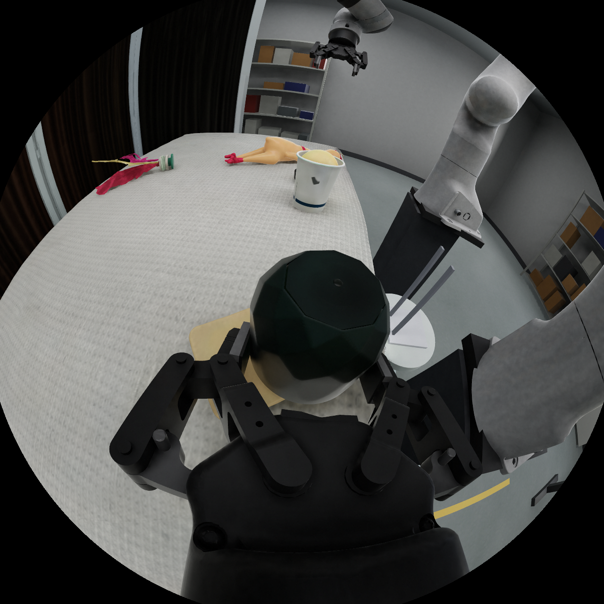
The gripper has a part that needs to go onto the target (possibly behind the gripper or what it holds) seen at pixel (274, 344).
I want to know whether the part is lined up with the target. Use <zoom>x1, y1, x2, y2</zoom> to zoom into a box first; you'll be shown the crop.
<zoom>90, 230, 430, 570</zoom>
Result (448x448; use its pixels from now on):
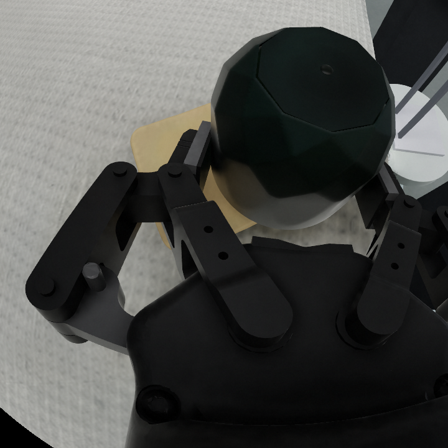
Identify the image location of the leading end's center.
(285, 156)
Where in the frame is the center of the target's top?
(242, 150)
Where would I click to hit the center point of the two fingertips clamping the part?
(287, 150)
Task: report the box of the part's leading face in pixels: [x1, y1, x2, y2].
[210, 96, 354, 229]
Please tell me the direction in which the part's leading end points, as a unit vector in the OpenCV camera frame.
[-0.18, 0.60, 0.78]
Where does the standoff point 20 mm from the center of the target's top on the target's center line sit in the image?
(245, 133)
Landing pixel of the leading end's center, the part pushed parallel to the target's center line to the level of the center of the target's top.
(282, 163)
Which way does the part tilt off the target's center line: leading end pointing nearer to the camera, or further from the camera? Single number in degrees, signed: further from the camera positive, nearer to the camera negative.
-0.7
